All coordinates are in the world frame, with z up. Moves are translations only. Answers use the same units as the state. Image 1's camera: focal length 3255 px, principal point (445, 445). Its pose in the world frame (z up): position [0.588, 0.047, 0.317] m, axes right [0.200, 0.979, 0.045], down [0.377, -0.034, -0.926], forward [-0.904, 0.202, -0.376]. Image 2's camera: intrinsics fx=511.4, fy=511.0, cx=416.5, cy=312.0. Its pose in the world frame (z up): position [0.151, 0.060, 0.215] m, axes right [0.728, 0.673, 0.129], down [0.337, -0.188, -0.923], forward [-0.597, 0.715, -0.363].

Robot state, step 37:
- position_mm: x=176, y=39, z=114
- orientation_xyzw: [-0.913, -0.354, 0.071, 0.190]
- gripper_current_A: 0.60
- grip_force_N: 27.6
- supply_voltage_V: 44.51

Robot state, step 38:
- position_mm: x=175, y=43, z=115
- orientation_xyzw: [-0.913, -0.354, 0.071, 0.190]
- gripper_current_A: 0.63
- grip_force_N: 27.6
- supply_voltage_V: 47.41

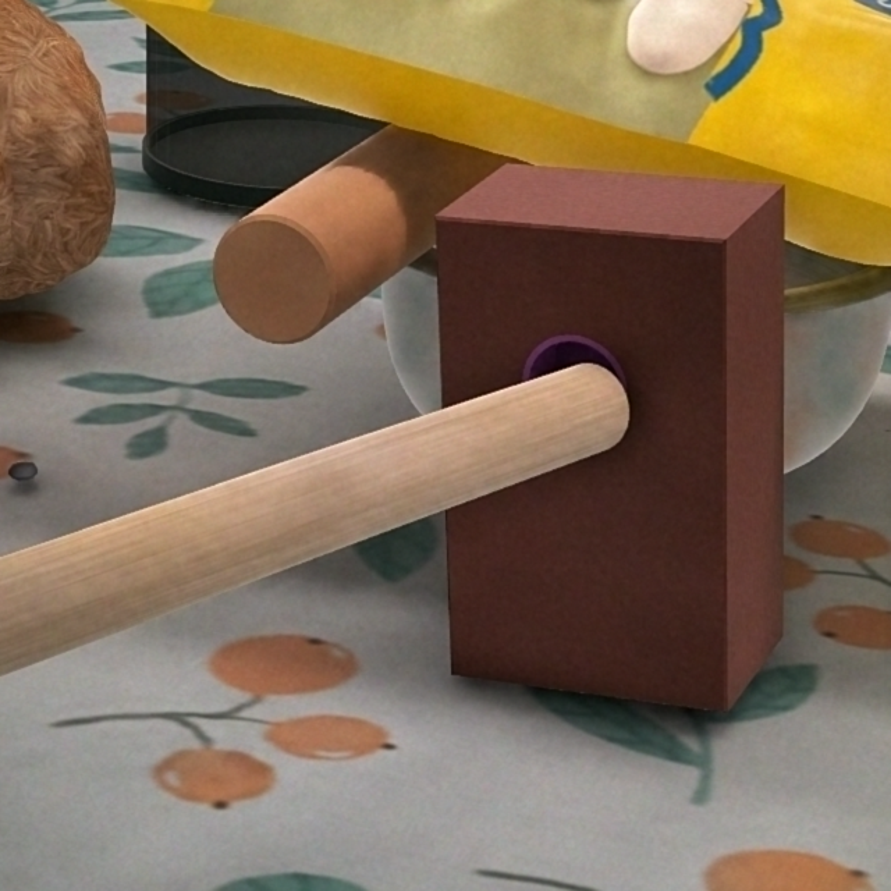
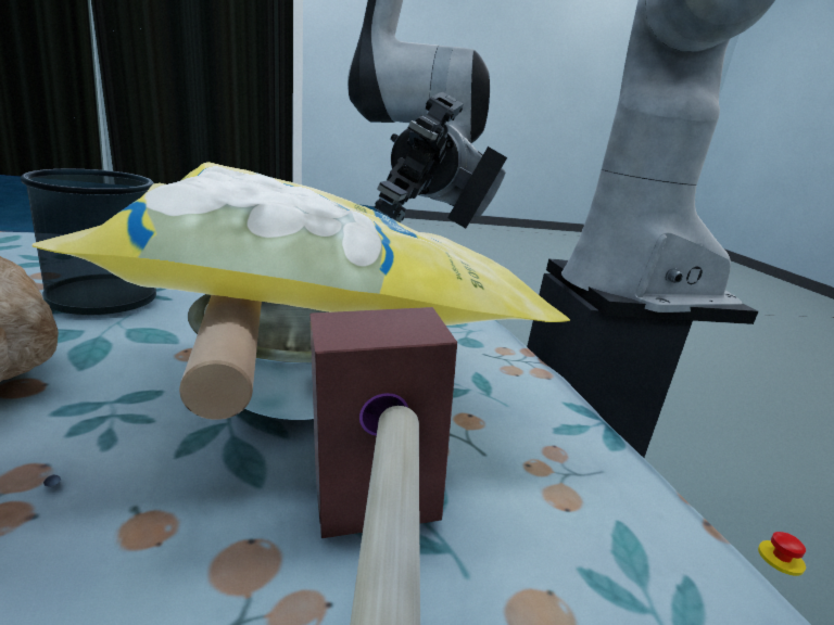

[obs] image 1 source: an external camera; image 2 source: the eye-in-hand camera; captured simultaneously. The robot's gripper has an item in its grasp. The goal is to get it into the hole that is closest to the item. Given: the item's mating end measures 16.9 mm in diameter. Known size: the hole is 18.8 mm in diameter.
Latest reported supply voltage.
47.41 V

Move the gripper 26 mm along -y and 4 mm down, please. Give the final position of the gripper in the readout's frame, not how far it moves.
x=175, y=17, z=111
